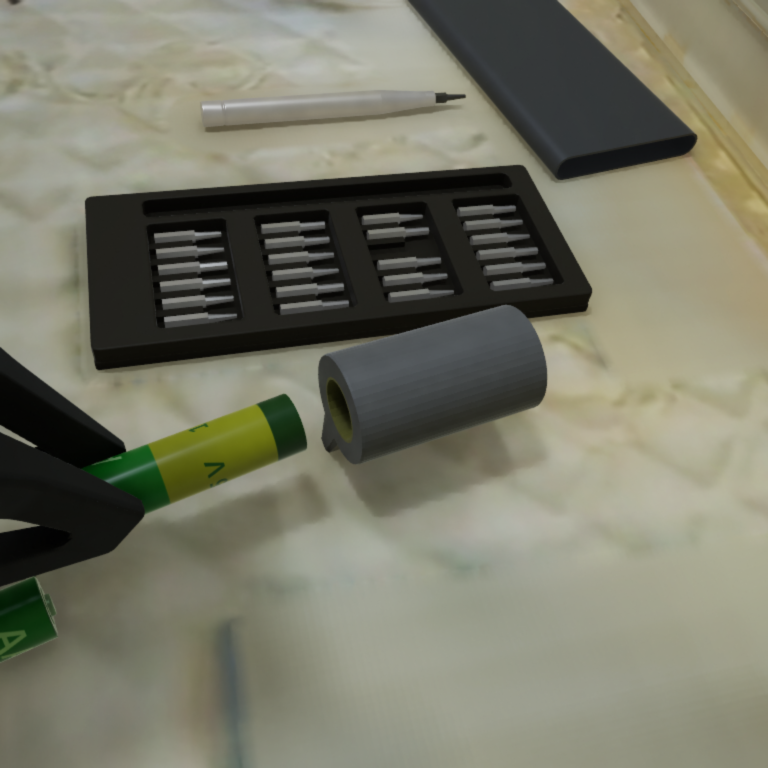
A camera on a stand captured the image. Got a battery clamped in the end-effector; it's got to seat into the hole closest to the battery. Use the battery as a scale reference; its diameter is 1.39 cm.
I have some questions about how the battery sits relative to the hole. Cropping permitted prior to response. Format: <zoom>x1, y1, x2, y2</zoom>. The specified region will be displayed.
<zoom>50, 280, 460, 690</zoom>
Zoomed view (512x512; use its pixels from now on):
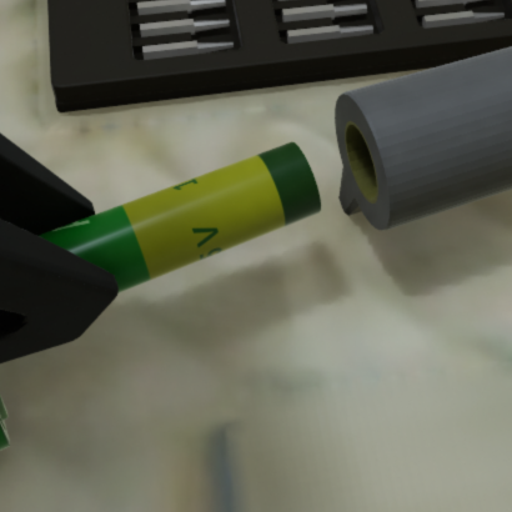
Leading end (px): (306, 176)
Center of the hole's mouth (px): (361, 162)
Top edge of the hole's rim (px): (349, 124)
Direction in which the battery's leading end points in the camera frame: [0.88, -0.34, 0.34]
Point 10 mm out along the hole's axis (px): (311, 177)
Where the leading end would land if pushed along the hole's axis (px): (363, 159)
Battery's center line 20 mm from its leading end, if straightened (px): (200, 208)
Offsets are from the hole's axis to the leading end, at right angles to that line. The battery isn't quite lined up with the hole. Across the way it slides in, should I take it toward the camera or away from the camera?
away
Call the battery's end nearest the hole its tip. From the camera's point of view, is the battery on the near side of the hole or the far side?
The near side.
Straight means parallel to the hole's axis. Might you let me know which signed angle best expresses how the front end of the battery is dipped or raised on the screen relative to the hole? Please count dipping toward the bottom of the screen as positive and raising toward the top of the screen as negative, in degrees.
-4°
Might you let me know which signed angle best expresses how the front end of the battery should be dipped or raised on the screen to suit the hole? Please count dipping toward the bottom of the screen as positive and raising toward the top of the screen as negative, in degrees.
+4°
